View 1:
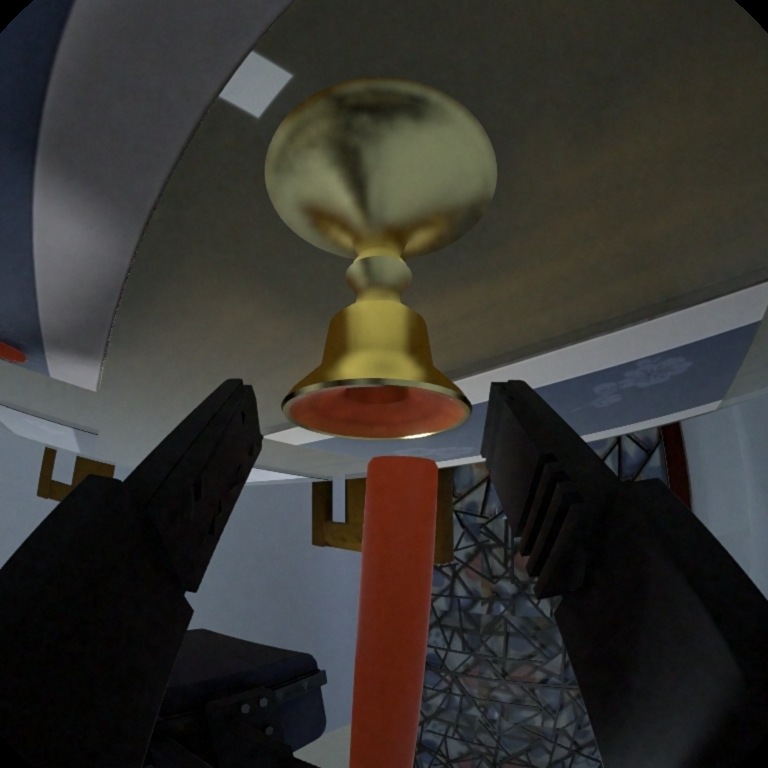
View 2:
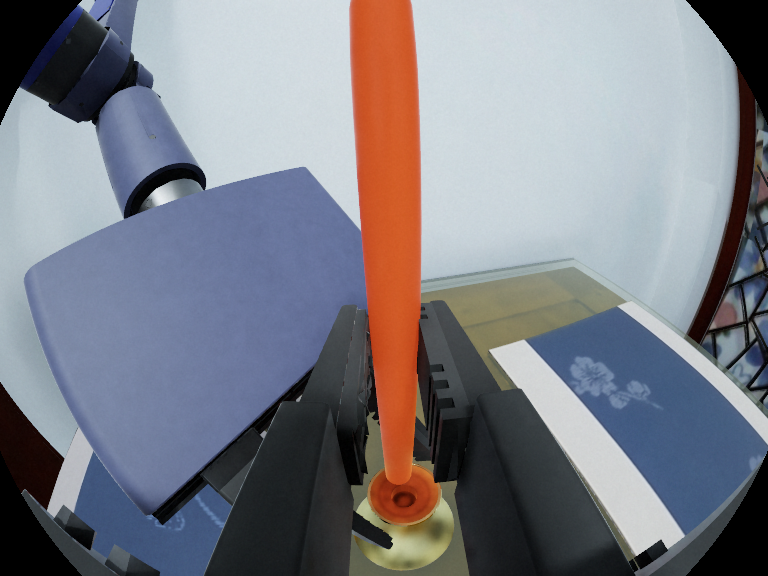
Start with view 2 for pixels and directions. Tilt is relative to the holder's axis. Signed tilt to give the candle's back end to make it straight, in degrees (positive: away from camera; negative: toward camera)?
+4°
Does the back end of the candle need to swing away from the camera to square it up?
Yes
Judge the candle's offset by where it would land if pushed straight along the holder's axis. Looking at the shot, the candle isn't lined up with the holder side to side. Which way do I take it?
Right
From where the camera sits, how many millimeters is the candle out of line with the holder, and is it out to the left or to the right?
2.6 mm, to the left
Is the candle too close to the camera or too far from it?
Too far
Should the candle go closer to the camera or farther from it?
Closer
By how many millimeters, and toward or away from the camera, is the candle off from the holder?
6.5 mm away from the camera.
